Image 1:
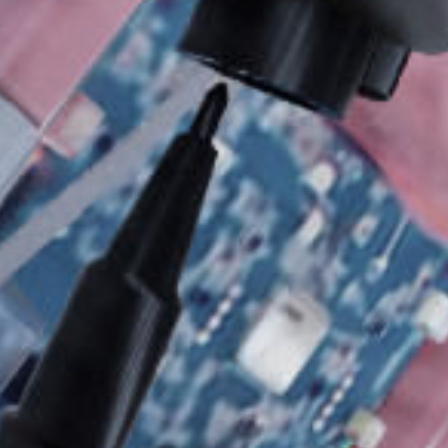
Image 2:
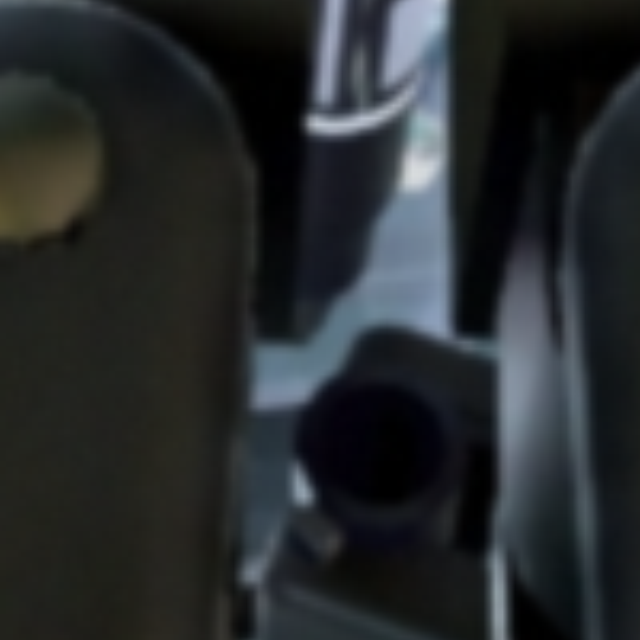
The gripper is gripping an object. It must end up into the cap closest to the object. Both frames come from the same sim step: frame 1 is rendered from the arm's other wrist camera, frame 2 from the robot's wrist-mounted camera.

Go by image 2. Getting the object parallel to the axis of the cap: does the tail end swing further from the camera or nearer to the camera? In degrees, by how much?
0°
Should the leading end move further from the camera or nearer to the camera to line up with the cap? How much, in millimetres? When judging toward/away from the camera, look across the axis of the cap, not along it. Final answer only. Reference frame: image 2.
6 mm nearer
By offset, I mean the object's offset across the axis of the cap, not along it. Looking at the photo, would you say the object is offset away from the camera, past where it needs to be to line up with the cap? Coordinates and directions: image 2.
Yes
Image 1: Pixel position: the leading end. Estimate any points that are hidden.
(224, 82)
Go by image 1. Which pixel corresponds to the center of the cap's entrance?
(259, 83)
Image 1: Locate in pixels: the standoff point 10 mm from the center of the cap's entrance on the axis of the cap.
(193, 235)
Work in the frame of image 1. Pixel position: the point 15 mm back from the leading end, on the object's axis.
(133, 285)
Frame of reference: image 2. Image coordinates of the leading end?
(299, 341)
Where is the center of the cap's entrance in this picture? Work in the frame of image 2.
(381, 444)
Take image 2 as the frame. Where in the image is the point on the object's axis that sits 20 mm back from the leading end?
(313, 209)
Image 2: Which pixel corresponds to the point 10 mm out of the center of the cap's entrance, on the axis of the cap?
(391, 385)
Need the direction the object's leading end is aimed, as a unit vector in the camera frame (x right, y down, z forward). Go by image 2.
[0.00, 0.51, 0.86]
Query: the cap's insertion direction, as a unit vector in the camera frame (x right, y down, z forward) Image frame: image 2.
[0.01, 0.51, 0.86]
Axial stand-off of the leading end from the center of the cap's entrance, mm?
0 mm
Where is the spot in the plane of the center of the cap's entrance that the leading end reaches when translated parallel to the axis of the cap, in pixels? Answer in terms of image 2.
(299, 342)
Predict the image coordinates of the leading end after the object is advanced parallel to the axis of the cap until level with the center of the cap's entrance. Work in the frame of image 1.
(225, 80)
